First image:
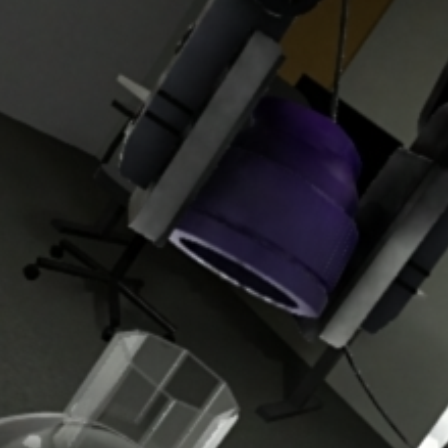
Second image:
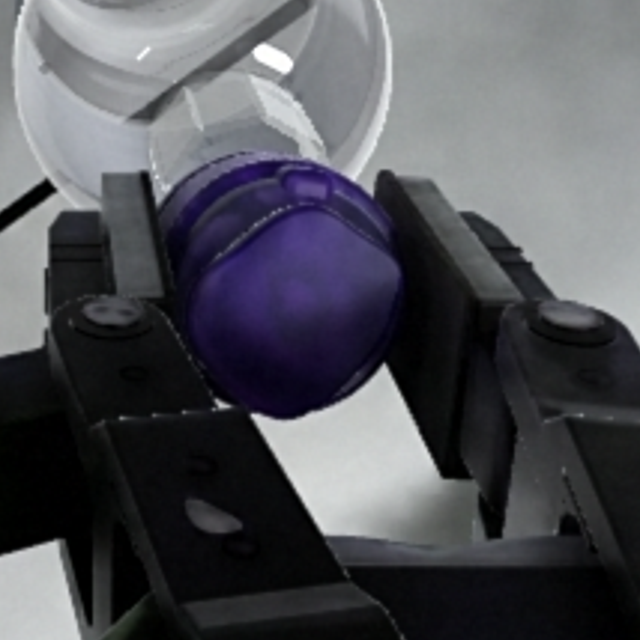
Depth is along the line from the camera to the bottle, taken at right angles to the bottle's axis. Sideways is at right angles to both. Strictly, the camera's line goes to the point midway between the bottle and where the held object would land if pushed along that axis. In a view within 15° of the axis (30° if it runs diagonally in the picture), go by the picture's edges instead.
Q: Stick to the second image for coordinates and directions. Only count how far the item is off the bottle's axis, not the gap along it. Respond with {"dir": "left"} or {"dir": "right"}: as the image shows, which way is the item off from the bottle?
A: {"dir": "left"}

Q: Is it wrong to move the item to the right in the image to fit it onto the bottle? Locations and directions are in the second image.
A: No

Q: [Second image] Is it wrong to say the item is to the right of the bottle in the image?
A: Yes

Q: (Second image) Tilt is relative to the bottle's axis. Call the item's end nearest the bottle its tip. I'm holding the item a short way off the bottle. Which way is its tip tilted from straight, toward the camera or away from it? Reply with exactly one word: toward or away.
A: away

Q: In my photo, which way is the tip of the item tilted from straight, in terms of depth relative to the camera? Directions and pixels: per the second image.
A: Away from the camera

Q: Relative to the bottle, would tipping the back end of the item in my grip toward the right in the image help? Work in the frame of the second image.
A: No

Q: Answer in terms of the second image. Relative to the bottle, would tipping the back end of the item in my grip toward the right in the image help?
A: No
